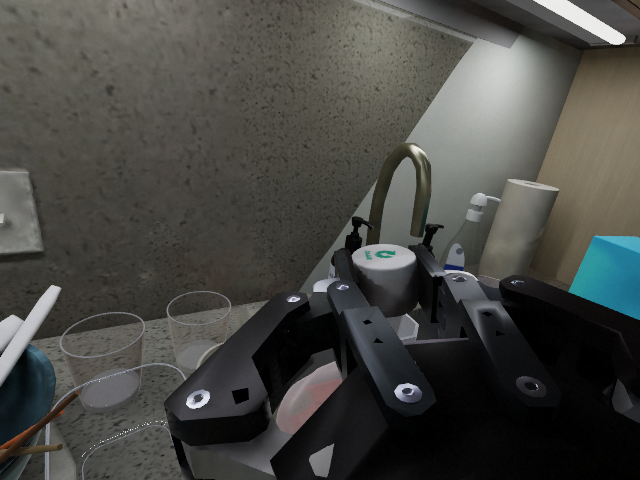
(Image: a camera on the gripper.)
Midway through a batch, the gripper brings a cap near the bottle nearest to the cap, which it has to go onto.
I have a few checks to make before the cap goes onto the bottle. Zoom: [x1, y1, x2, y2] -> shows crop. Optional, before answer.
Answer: [320, 230, 460, 370]
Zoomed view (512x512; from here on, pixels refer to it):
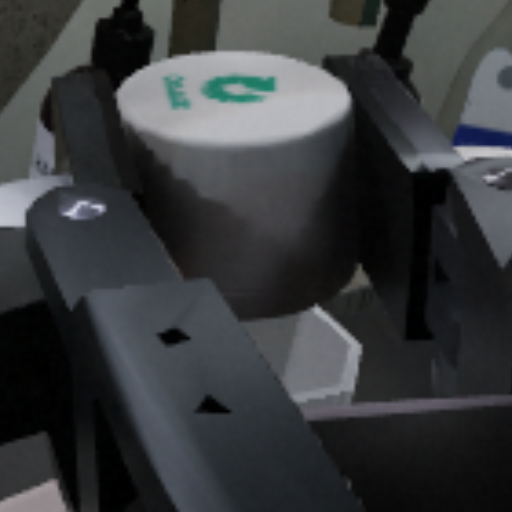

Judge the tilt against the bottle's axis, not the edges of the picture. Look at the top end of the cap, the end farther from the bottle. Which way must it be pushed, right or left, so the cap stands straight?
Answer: Right

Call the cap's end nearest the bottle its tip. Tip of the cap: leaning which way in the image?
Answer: Right

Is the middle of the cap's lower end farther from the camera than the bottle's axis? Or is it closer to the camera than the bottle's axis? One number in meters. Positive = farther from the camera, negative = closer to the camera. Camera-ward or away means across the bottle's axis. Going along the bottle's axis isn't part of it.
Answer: 0.0074

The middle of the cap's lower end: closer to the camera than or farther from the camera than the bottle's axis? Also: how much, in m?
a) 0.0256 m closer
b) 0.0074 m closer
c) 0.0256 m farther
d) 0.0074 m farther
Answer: d
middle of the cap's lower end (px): [231, 252]
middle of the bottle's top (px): [259, 336]
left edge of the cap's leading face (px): [110, 239]
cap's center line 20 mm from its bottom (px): [232, 116]
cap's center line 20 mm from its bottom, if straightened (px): [262, 117]
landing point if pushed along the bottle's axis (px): [221, 295]
